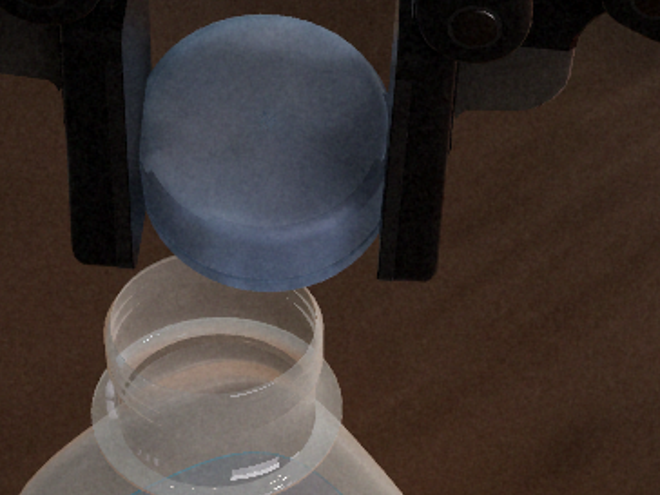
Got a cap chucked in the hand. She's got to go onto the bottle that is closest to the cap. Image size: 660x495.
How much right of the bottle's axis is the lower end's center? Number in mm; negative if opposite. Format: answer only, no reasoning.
7.2

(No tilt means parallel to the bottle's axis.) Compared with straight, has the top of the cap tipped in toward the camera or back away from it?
It has tipped 22.4 degrees in toward the camera.

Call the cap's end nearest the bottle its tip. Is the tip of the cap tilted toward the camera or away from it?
away

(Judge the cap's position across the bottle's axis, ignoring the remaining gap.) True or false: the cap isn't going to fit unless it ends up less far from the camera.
True

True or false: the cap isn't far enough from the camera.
False

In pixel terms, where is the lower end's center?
(269, 179)

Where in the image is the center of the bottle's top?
(214, 322)

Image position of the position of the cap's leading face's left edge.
(141, 181)

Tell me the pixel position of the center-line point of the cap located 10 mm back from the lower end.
(267, 143)

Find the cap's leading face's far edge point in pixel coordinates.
(263, 69)

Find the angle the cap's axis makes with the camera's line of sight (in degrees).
25.3

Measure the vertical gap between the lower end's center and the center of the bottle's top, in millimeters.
13.6

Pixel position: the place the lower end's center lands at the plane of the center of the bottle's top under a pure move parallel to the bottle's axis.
(270, 257)

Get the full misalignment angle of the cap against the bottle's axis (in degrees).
22.5
